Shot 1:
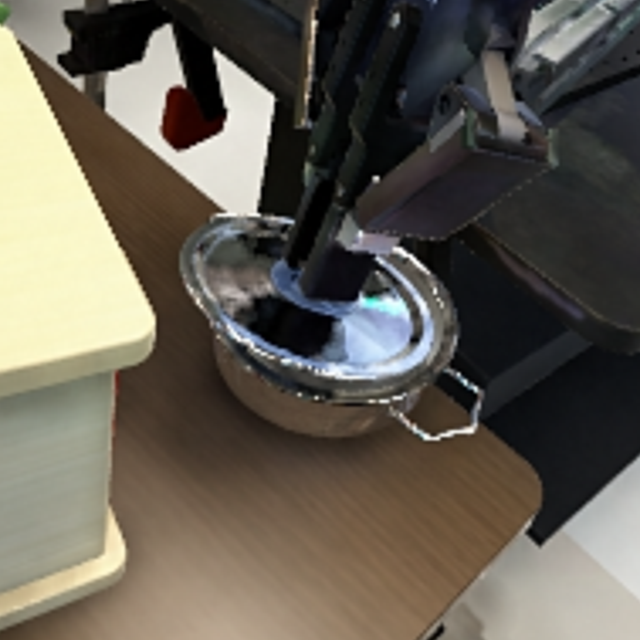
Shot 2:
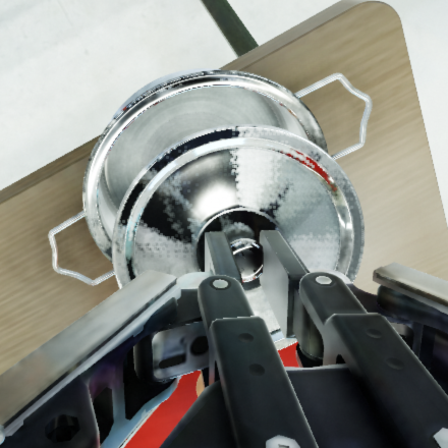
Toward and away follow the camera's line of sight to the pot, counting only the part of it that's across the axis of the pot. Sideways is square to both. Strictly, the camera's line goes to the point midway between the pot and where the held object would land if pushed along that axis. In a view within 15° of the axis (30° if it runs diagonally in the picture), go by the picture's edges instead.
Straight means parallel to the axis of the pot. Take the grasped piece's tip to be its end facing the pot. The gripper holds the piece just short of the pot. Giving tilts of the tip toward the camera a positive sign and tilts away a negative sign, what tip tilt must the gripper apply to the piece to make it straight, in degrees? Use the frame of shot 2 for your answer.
+13.8°

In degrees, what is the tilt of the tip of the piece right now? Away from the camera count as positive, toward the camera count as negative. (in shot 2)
+13.8°

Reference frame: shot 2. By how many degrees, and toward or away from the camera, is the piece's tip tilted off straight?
13.8 degrees, away from the camera.

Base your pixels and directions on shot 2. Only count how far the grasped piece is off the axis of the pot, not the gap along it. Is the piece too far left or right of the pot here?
right

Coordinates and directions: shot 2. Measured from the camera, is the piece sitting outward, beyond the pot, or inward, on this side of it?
Outward

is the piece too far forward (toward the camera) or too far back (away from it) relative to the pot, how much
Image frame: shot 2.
too far back, 17.6 mm
